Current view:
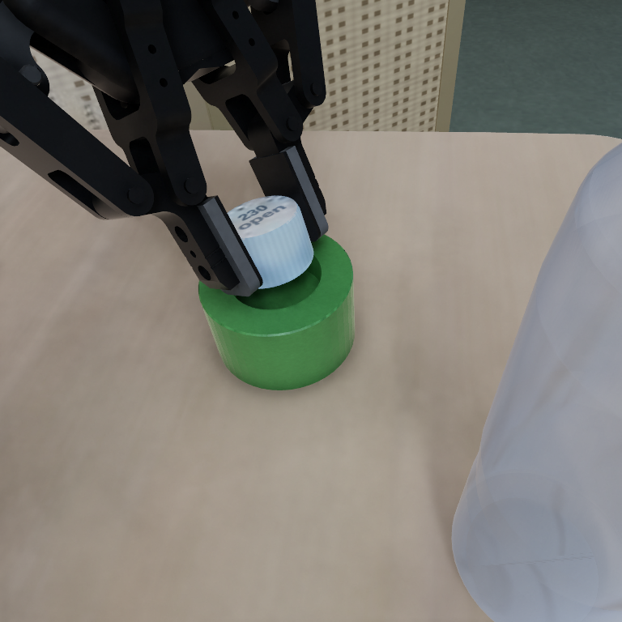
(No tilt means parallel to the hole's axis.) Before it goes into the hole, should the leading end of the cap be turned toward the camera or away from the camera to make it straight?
away
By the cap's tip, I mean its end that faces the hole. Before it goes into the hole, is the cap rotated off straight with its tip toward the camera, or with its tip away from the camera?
It's rotated with its tip toward the camera.
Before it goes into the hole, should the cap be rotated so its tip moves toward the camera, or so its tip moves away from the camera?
It should be rotated so its tip moves away from the camera.
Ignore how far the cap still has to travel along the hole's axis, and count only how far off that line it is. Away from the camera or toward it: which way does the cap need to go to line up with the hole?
toward
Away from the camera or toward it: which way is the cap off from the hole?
away
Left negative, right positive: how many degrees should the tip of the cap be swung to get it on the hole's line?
-7°
